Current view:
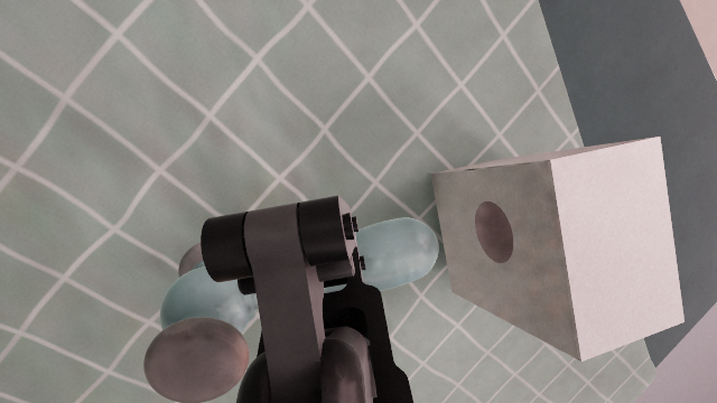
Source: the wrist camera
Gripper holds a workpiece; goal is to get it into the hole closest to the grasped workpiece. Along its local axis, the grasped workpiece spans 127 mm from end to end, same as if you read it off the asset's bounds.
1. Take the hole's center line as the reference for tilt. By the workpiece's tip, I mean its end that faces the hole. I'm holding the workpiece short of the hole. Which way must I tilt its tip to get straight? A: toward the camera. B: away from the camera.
B
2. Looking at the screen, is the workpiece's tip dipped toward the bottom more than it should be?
No
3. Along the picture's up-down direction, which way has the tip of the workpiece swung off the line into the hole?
Upward
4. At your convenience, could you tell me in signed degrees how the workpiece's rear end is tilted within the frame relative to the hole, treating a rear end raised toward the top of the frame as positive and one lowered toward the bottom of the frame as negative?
-1.8°
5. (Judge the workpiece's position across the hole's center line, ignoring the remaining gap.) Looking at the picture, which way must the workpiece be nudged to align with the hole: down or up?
Down
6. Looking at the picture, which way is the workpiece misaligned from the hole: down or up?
Up
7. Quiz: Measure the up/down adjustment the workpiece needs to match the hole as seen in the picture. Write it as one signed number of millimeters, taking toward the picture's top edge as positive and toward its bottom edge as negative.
-3.1 mm
